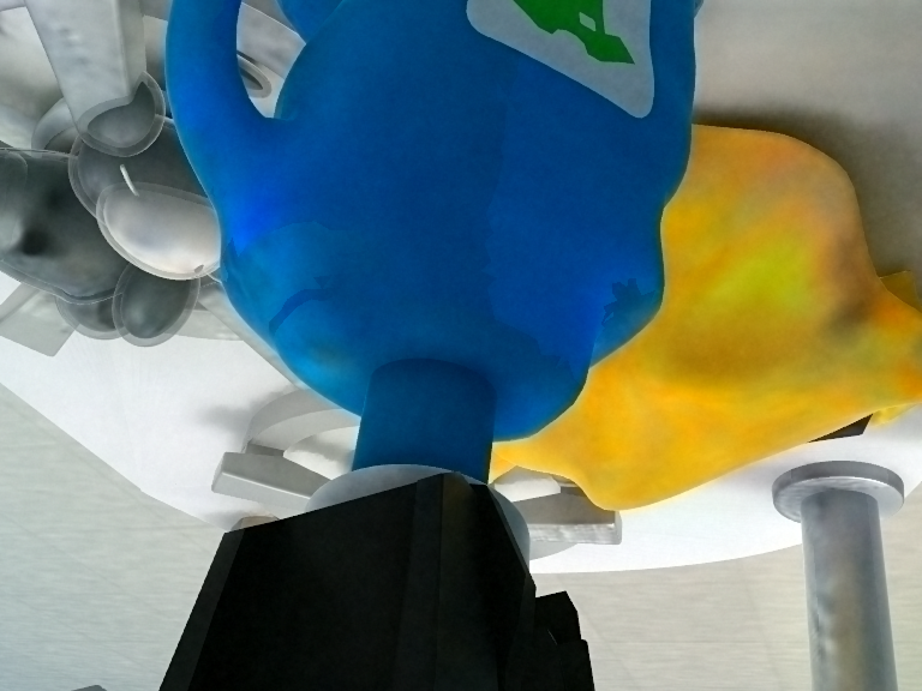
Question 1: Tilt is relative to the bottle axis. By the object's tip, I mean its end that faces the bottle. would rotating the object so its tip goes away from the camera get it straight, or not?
no
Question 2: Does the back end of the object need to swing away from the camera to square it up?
Yes
